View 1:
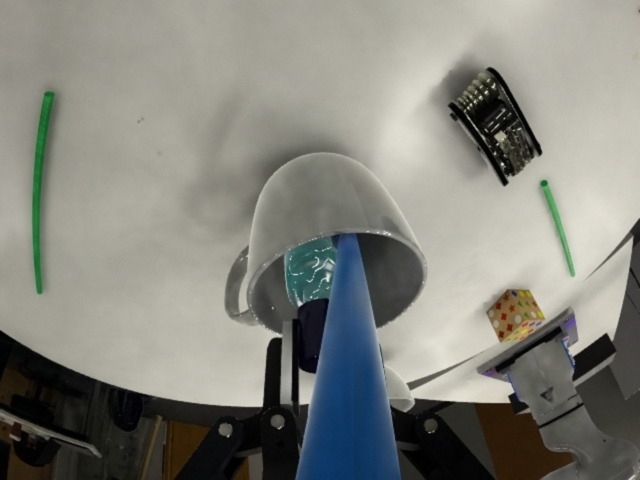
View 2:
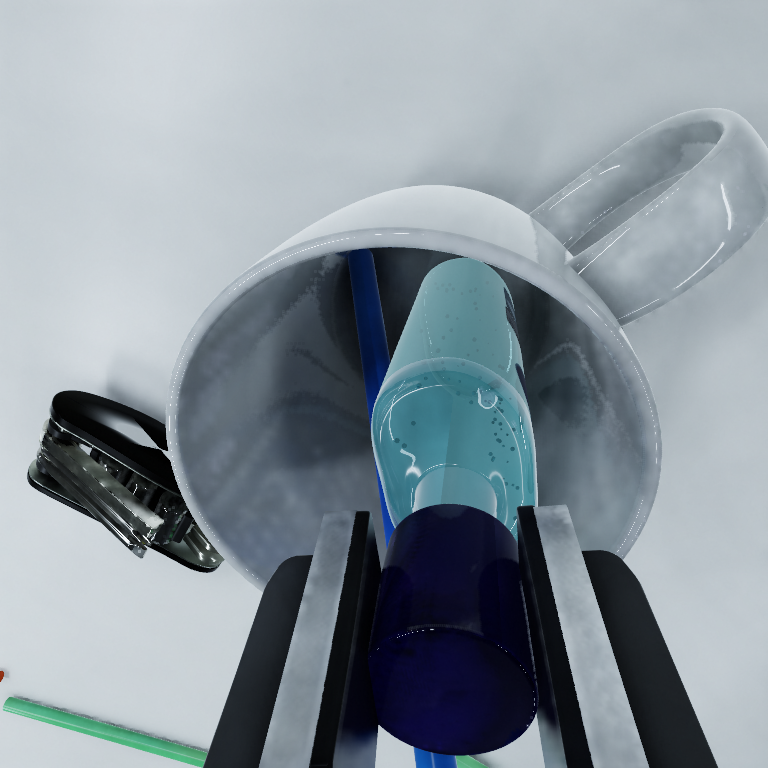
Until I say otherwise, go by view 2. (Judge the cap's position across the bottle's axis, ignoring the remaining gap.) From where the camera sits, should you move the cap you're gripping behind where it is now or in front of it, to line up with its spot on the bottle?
In front
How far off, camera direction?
1.9 mm too far from the camera.
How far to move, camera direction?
1.9 mm toward the camera.
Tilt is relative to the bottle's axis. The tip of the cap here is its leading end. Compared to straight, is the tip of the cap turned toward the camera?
No
